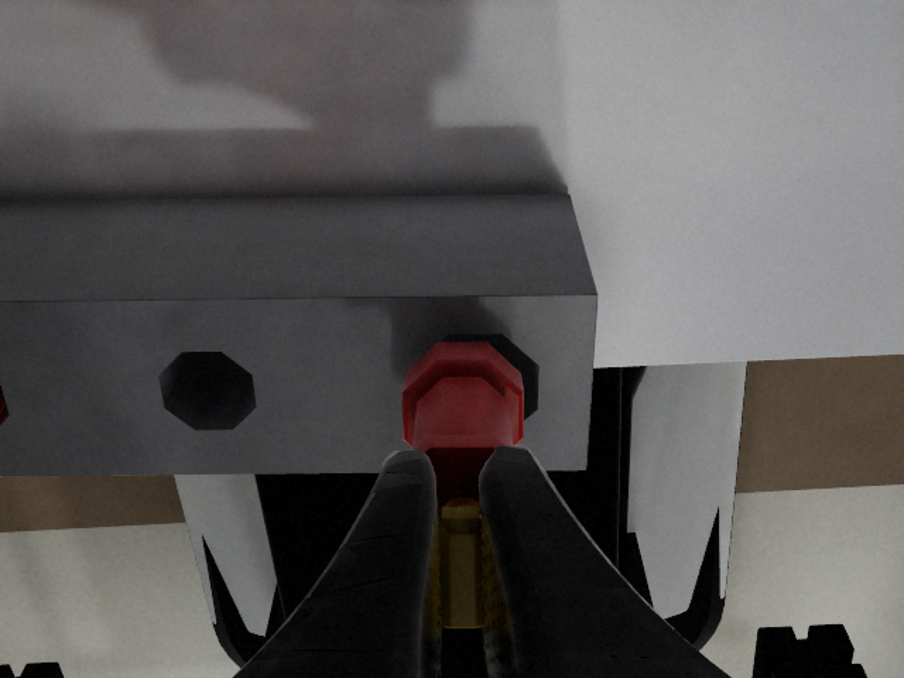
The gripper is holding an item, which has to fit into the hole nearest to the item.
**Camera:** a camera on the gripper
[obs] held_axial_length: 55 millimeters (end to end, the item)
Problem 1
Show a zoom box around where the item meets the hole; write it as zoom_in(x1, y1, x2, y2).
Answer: zoom_in(280, 168, 790, 678)
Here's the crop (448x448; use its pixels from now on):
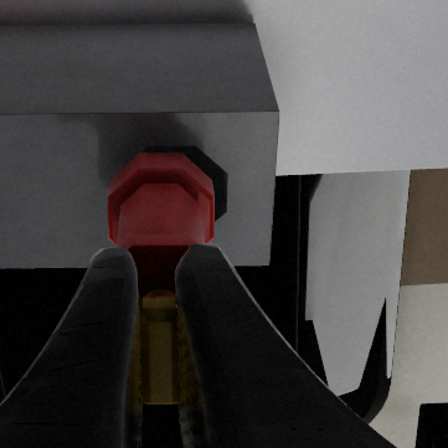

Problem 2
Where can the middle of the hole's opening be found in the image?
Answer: [172, 193]

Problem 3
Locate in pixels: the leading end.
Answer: [161, 198]

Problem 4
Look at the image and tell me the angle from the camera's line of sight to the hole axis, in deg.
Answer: 33 degrees

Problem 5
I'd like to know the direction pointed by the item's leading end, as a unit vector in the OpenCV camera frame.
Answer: [0.01, -0.33, 0.94]

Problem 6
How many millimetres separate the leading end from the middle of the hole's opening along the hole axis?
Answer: 6.0 mm

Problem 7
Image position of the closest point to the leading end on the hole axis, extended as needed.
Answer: [172, 210]

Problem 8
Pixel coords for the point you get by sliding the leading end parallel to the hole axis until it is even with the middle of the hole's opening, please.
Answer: [160, 181]

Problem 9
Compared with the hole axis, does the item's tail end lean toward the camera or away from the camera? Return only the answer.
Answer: toward

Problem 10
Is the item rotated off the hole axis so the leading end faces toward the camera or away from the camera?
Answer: away

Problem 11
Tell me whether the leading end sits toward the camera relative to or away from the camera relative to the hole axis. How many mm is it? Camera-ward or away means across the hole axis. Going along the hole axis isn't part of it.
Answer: toward, 2.9 mm

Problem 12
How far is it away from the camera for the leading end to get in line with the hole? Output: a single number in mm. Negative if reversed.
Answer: 2.9
